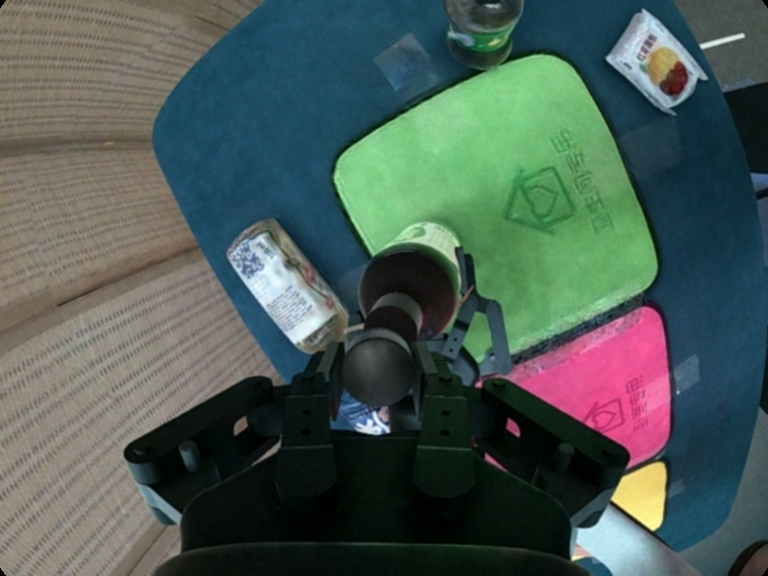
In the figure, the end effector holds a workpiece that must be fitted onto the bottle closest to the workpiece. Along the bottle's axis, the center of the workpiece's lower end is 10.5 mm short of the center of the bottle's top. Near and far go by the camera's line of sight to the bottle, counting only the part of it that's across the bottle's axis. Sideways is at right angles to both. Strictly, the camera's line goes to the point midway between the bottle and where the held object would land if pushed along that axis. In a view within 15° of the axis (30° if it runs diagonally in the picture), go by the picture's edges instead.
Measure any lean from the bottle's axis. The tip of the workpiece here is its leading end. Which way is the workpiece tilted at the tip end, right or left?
Left

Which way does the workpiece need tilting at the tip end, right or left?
Right

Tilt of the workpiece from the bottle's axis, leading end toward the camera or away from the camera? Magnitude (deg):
Away, 20°

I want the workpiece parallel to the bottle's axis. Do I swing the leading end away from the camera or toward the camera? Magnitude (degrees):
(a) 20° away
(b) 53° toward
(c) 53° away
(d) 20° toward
d

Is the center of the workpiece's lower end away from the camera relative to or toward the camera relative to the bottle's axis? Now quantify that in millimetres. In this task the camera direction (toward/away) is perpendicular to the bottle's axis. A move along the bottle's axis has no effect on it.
Away, 12 mm

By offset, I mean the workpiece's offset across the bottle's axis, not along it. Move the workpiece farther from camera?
No

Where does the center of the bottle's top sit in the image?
[390, 331]

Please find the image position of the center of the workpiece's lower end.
[378, 359]

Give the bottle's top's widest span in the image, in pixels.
55 px

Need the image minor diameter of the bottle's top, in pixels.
48 px

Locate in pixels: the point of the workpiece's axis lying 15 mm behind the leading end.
[377, 369]

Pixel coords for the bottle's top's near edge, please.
[401, 308]

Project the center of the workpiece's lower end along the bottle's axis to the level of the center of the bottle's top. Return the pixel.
[383, 349]

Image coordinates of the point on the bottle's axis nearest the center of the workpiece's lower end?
[385, 341]
